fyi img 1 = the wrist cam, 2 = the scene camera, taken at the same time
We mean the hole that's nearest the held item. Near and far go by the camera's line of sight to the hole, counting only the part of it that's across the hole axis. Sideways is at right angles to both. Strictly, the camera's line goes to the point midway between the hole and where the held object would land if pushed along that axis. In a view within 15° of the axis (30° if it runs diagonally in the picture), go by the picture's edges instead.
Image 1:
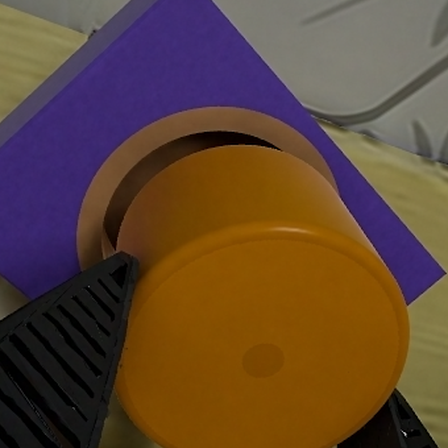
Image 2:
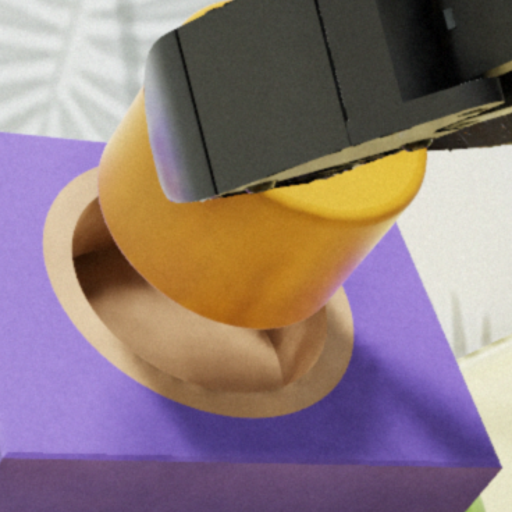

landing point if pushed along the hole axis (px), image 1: [221, 223]
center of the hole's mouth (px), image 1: [213, 236]
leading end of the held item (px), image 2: [218, 220]
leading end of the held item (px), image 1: [233, 249]
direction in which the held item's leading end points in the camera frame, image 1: [-0.08, -0.35, 0.93]
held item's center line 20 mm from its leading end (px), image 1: [247, 302]
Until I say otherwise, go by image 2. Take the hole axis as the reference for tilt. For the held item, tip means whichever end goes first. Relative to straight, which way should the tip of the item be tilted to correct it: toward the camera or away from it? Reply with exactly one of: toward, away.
toward
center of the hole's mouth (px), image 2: [201, 282]
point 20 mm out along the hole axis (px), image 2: [241, 216]
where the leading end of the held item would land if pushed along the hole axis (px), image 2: [190, 267]
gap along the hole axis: 1.44 cm
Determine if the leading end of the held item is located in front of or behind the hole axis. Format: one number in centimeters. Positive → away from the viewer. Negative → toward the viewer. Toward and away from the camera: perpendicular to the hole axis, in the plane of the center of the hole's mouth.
0.23
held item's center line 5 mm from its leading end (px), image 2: [229, 205]
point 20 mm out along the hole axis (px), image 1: [229, 276]
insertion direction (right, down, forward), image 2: [-0.38, 0.64, 0.67]
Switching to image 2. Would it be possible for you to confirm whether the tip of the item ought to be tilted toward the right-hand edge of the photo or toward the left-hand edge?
It ought to be tilted toward the right-hand edge.
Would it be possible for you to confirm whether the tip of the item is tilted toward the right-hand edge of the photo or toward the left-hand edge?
It is tilted toward the left-hand edge.
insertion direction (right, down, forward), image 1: [-0.14, -0.28, 0.95]
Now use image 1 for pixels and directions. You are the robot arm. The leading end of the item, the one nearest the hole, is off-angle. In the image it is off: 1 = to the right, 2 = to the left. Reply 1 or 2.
1
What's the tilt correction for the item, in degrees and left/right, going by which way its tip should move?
5° left
